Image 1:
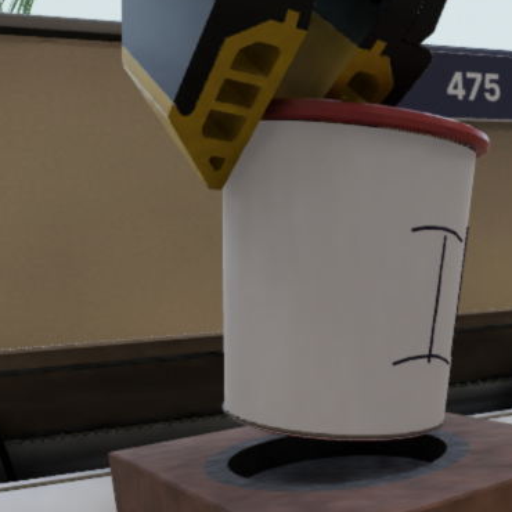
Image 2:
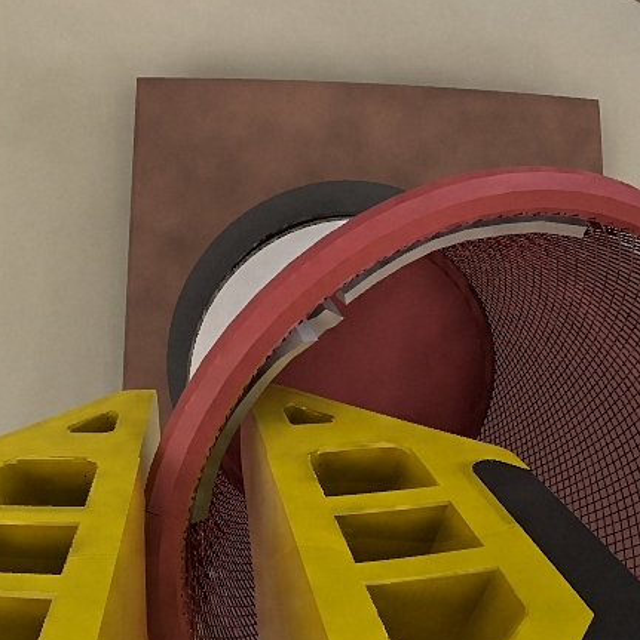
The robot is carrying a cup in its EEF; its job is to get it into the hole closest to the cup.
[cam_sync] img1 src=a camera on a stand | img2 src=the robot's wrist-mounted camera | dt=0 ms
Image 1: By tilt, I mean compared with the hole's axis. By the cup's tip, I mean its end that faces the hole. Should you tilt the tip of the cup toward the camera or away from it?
toward

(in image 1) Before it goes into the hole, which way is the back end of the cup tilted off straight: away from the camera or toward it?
The back end is tilted 2° toward the camera.

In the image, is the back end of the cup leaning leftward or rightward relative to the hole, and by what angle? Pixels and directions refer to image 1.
Rightward, 8°

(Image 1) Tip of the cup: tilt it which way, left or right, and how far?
8° to the right

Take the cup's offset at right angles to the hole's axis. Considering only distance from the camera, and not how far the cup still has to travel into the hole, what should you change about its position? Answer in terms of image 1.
Move it farther from the camera
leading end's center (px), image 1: [335, 415]
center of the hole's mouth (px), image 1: [338, 452]
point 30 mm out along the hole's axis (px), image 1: [332, 372]
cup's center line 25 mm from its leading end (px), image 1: [339, 346]
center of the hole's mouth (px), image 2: [347, 361]
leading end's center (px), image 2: [348, 378]
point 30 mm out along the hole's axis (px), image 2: [365, 374]
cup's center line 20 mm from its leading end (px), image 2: [368, 399]
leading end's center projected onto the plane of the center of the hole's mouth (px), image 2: [340, 371]
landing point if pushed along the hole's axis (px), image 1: [339, 454]

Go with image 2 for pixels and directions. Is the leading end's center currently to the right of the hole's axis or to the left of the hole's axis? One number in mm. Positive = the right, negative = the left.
-1.9
